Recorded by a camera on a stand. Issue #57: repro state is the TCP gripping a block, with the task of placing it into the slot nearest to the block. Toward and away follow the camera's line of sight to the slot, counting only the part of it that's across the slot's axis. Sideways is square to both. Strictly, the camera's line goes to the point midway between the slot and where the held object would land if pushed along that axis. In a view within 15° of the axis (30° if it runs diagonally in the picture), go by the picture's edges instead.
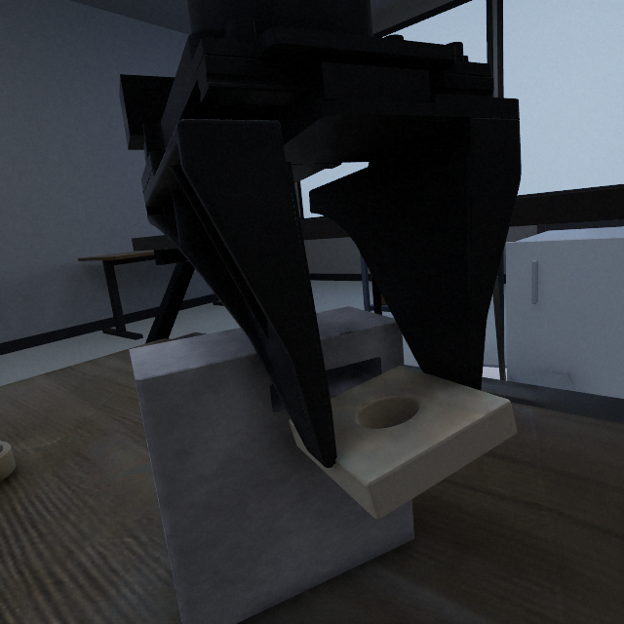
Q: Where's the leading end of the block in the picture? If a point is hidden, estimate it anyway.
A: (350,402)

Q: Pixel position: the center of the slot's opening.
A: (329,383)

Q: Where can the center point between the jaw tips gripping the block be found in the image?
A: (392,434)

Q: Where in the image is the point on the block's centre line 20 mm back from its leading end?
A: (385,422)

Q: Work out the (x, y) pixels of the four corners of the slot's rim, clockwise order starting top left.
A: (269,385), (380,356), (382,381), (272,413)

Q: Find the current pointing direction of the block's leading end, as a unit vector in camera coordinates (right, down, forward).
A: [-0.40, -0.08, 0.91]

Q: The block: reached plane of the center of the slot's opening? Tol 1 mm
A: no

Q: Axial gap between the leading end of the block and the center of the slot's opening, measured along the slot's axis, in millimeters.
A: 14.2 mm

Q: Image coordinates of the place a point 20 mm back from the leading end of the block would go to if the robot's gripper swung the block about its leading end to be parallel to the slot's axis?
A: (386,426)

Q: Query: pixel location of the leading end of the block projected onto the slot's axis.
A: (350,396)

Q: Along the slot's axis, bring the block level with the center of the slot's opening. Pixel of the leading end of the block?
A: (329,389)

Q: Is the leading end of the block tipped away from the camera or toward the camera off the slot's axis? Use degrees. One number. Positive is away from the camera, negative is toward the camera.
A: +3

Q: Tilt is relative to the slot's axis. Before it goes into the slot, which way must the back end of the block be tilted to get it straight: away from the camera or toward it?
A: The back end must be tilted 3° away from the camera.

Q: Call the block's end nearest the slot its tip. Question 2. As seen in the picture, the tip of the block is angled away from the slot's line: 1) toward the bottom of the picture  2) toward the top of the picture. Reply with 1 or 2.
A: 1

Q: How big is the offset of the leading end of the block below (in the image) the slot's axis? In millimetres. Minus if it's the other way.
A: +1.7

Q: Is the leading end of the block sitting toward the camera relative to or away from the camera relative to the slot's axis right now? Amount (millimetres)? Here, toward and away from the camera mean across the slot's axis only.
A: away, 1.4 mm

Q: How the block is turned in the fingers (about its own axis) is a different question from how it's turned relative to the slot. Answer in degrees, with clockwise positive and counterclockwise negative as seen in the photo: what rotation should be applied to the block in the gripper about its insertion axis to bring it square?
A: +11°

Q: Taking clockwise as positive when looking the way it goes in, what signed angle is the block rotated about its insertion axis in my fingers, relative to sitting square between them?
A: -11°

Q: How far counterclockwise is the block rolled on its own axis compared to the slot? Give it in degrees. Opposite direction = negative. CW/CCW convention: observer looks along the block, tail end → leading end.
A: +10

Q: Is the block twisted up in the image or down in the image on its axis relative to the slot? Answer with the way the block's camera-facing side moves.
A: down
